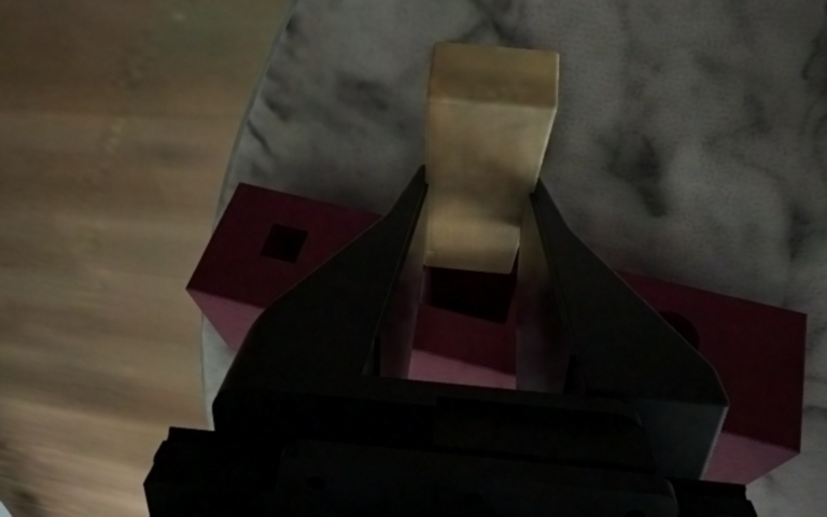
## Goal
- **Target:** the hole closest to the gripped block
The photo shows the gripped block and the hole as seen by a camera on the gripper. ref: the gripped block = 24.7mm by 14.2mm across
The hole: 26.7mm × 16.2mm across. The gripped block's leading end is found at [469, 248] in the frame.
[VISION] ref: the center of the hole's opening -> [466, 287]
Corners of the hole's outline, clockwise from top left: [429, 253], [518, 274], [505, 324], [413, 301]
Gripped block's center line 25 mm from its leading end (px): [475, 205]
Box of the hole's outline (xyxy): [413, 253, 518, 324]
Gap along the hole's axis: 5.1 mm
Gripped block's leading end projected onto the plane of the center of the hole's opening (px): [468, 257]
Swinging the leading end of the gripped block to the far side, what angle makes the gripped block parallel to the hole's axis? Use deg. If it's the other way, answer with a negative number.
-3
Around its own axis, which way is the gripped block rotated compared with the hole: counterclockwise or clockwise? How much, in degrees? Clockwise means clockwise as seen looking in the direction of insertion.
10° counterclockwise
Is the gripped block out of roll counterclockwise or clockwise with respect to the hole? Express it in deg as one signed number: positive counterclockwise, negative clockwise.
10
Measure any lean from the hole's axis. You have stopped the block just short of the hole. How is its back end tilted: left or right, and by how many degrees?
Right, 3°
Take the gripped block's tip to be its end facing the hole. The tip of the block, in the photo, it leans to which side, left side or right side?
left
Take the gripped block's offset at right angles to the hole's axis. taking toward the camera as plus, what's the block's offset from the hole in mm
-10.0 mm
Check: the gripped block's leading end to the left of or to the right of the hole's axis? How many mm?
0.6 mm right
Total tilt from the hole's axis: 4°
